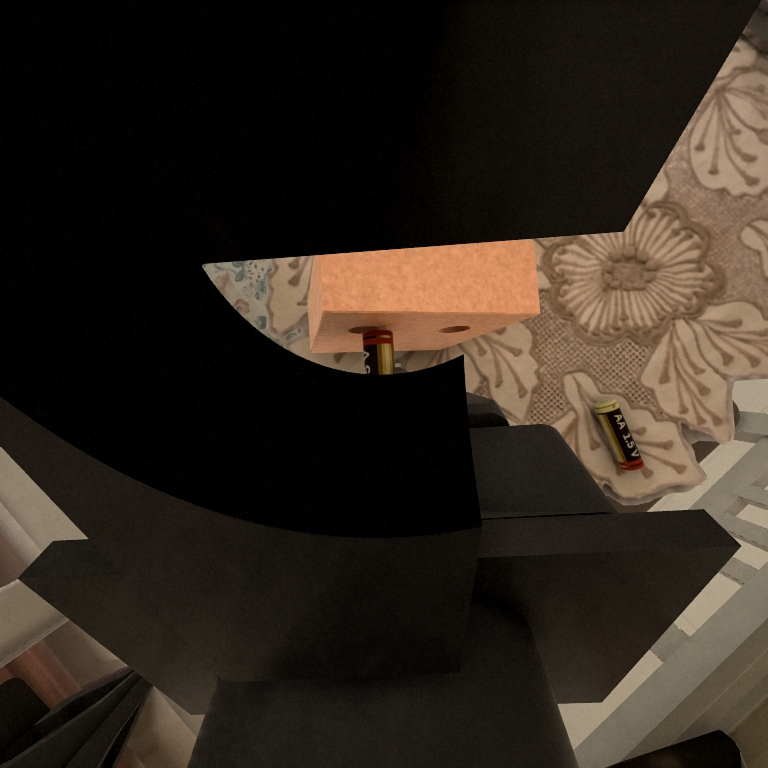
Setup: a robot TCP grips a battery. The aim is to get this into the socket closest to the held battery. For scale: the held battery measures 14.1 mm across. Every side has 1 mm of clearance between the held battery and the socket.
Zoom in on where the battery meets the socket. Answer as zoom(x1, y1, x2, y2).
zoom(320, 300, 430, 410)
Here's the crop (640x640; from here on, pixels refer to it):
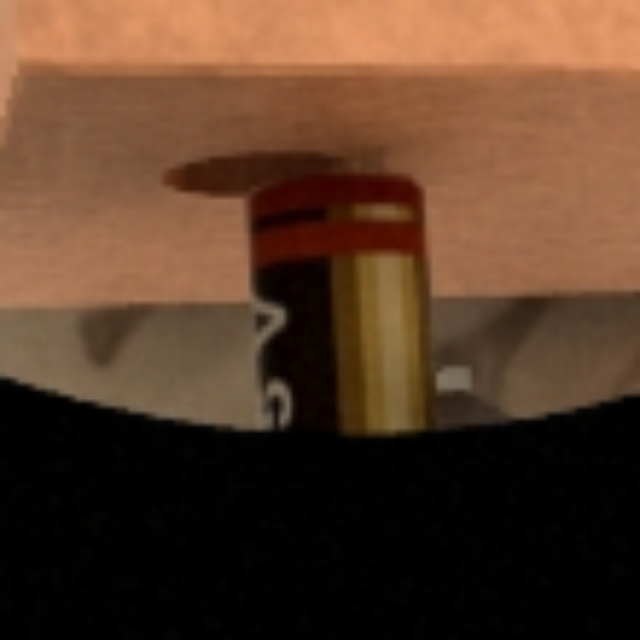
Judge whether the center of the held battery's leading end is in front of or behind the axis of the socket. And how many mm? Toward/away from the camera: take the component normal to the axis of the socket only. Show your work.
Leading end at (333, 185), socket at (260, 175)
Gap along the axis ≈ 1.8 mm
Pushed straight in, it lands at (332, 163)
Its miss has a component of 7.9 px toward the viewer
Scale that way ≈ 2.71 px/mm
Offset = 7.9 / 2.71 = 2.9 mm
Final answer: In front, 2.9 mm
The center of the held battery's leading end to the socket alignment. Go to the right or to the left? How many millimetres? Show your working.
Leading end at (333, 185), socket at (260, 175)
Gap along the axis ≈ 1.8 mm
Pushed straight in, it lands at (332, 163)
Its miss has a component of 72.2 px to the right
Scale that way ≈ 12.53 px/mm
Offset = 72.2 / 12.53 = 5.8 mm
Final answer: Left, 5.8 mm
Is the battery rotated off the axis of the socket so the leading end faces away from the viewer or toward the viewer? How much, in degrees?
Toward, 1 deg
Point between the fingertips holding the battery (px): (355, 487)
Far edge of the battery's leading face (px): (333, 201)
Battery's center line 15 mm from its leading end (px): (346, 374)
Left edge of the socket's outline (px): (160, 181)
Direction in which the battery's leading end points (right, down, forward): [-0.07, -1.00, 0.02]
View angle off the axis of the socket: 78 deg
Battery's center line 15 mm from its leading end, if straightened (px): (346, 373)
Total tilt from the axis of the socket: 1 deg
